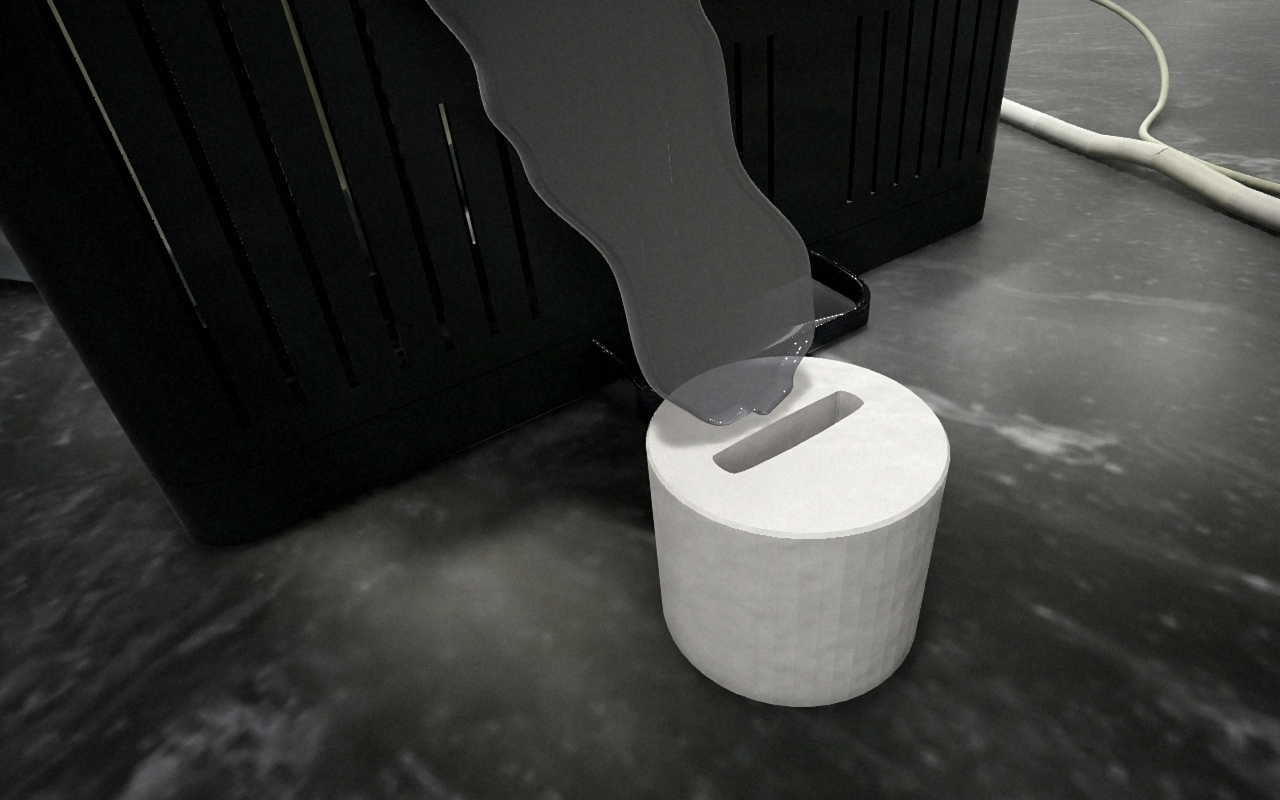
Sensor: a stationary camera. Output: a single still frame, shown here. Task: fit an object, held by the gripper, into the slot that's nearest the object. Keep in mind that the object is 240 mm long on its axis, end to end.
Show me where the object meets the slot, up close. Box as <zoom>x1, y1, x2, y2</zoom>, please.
<zoom>390, 0, 1060, 670</zoom>
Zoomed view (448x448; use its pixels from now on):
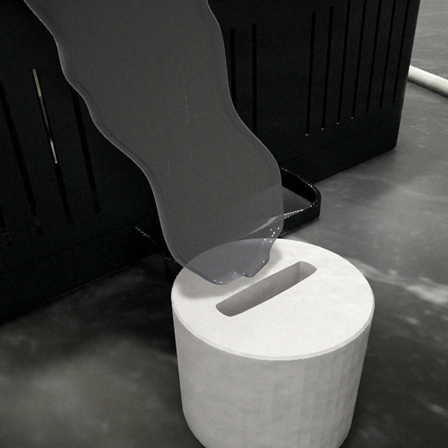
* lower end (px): (257, 269)
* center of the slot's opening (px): (268, 287)
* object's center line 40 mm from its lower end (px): (180, 112)
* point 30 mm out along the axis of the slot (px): (274, 150)
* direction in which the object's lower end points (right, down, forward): [0.43, 0.64, 0.64]
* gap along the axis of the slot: 2 mm
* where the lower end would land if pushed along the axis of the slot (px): (257, 277)
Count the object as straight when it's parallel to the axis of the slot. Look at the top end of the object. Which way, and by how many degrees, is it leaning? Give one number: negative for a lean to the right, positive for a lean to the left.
+19°
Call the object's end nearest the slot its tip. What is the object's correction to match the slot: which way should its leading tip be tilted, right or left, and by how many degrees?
Left, 19 degrees
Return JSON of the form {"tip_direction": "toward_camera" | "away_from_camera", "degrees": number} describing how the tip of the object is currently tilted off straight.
{"tip_direction": "away_from_camera", "degrees": 14}
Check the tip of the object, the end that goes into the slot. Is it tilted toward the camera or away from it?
Away from it
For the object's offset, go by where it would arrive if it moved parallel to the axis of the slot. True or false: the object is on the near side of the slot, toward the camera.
False
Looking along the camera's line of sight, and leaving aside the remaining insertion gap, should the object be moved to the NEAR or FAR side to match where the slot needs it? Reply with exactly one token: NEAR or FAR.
NEAR
